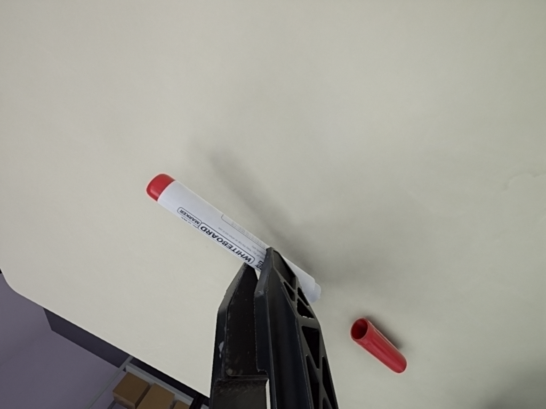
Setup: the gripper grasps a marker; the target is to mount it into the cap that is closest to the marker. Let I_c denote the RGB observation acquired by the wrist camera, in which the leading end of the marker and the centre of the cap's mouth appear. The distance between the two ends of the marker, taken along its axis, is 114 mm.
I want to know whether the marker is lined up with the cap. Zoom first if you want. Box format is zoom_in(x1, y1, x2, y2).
zoom_in(280, 220, 410, 350)
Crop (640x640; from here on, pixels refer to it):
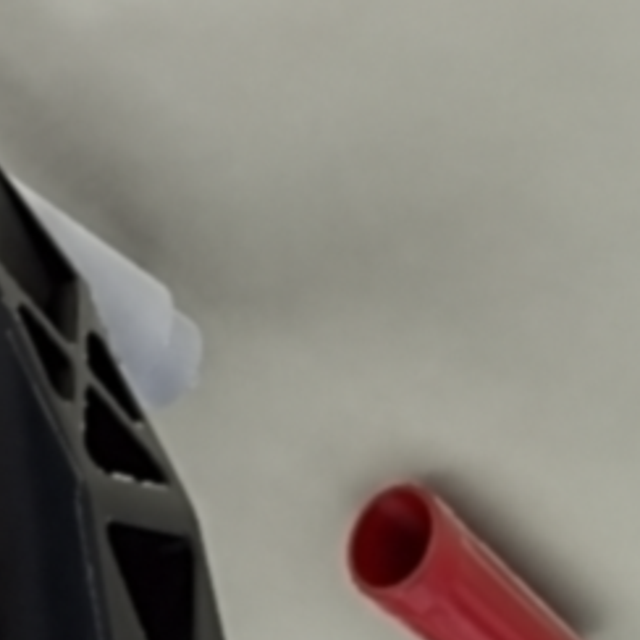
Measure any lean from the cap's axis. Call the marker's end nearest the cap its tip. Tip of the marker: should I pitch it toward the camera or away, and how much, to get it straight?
Toward, 8°
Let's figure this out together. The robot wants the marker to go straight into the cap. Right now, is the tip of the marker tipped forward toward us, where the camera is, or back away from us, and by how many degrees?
Back away from us, 8 degrees.
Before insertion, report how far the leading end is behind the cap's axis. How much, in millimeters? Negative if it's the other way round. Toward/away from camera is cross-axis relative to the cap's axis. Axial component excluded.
-3.0
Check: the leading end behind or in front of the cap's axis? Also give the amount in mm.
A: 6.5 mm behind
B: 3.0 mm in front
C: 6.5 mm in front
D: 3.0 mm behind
B
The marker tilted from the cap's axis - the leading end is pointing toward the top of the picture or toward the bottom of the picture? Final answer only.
Up
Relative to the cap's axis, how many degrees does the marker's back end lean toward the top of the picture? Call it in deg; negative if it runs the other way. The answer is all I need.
-5
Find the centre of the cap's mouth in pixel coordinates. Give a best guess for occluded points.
(391, 538)
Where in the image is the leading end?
(194, 381)
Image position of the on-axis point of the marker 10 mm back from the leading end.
(135, 340)
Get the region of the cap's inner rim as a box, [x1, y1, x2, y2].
[352, 491, 432, 588]
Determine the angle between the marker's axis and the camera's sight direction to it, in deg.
55
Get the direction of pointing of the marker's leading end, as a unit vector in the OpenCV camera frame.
[0.77, 0.60, 0.20]
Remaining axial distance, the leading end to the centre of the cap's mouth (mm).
34.8 mm
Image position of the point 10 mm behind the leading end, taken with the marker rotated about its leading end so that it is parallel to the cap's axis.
(135, 330)
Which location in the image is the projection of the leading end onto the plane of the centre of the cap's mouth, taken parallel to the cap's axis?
(398, 559)
